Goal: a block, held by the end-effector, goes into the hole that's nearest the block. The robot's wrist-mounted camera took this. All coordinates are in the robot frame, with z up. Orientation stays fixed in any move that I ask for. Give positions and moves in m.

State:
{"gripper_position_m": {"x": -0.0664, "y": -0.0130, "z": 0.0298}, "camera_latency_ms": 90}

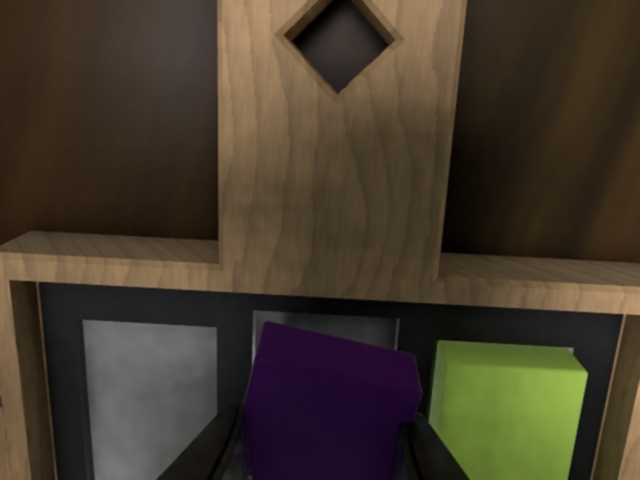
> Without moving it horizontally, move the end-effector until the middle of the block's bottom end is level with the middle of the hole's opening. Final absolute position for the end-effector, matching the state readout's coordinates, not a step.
{"x": -0.0664, "y": -0.0130, "z": 0.0159}
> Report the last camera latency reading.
90 ms
